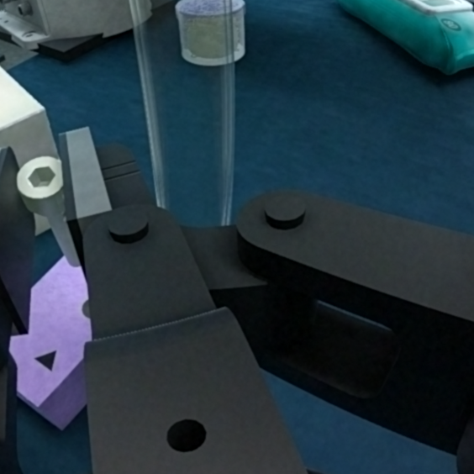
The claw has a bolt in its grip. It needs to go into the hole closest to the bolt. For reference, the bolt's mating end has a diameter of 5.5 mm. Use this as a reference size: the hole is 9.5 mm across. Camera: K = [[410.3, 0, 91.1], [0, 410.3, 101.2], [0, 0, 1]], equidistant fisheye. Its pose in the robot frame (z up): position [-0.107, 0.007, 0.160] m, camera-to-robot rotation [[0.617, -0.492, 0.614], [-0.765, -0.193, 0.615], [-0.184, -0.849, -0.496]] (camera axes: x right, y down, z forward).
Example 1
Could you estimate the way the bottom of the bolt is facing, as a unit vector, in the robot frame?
[0.14, 0.15, -0.98]

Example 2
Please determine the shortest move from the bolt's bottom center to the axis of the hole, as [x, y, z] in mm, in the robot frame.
[1.3, 1.6, 0.0]

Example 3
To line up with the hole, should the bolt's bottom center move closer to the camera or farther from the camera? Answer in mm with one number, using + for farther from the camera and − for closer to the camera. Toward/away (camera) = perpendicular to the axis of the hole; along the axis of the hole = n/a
2

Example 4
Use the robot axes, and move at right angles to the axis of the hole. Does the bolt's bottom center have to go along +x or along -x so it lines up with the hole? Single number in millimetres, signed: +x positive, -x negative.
1

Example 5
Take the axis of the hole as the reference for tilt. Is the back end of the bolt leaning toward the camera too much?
Yes

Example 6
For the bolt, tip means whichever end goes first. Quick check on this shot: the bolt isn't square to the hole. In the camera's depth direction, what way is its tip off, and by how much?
Away from the camera, 11.7°

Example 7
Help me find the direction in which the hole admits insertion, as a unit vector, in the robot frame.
[0.00, 0.00, -1.00]

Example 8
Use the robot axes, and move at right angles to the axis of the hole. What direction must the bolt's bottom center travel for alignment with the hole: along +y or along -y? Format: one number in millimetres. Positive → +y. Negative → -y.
2

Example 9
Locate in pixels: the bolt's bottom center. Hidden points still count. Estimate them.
(76, 259)

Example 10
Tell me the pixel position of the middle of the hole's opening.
(95, 307)

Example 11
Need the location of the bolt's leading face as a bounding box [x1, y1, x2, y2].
[67, 251, 86, 267]

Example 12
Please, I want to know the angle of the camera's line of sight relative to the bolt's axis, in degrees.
27.9

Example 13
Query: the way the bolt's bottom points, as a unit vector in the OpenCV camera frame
[0.16, 0.73, 0.66]

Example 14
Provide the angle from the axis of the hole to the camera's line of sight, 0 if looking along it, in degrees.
32.4

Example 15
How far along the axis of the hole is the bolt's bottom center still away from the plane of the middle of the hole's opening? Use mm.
32 mm

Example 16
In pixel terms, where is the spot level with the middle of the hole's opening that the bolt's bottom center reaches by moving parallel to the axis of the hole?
(96, 312)

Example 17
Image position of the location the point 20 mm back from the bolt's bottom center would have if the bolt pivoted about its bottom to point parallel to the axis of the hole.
(61, 214)

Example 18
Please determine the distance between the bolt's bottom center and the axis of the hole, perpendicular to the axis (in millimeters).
2
